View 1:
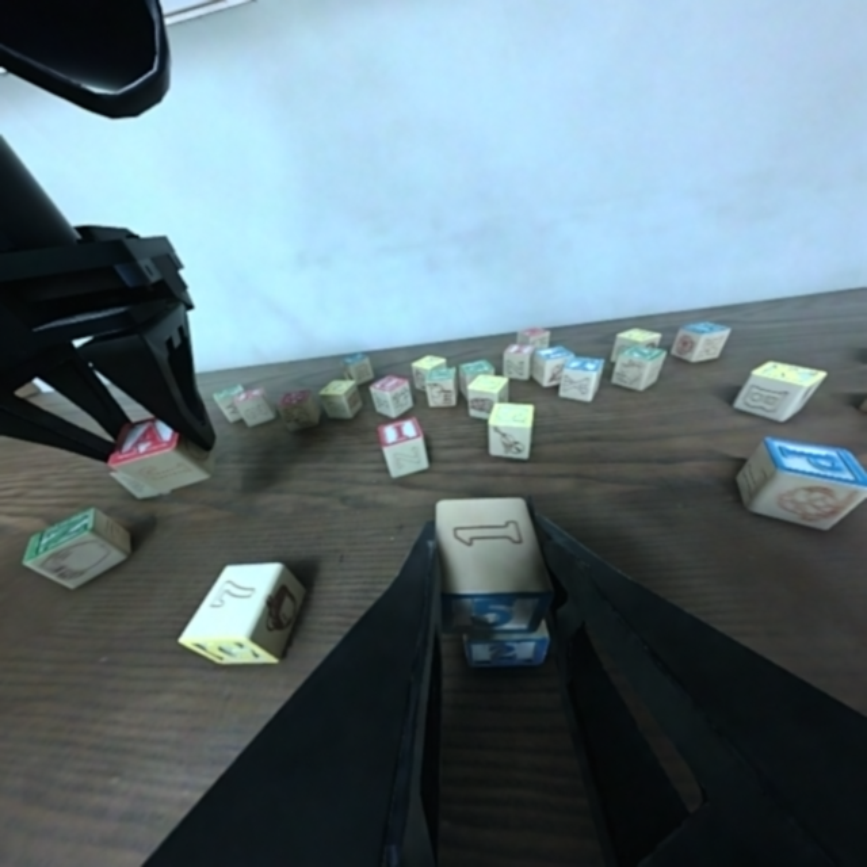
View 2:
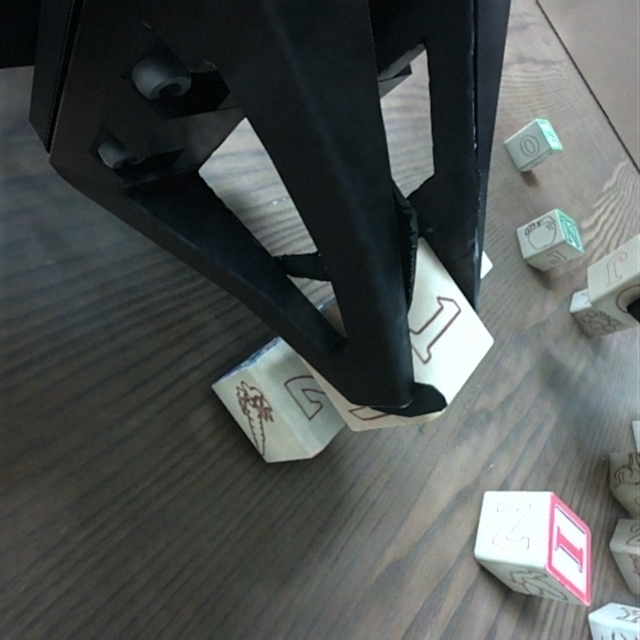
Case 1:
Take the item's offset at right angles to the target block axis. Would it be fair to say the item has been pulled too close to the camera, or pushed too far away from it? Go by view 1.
pulled

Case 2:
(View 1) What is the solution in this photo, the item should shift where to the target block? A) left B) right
B

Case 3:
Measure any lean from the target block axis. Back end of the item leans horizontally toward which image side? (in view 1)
Right
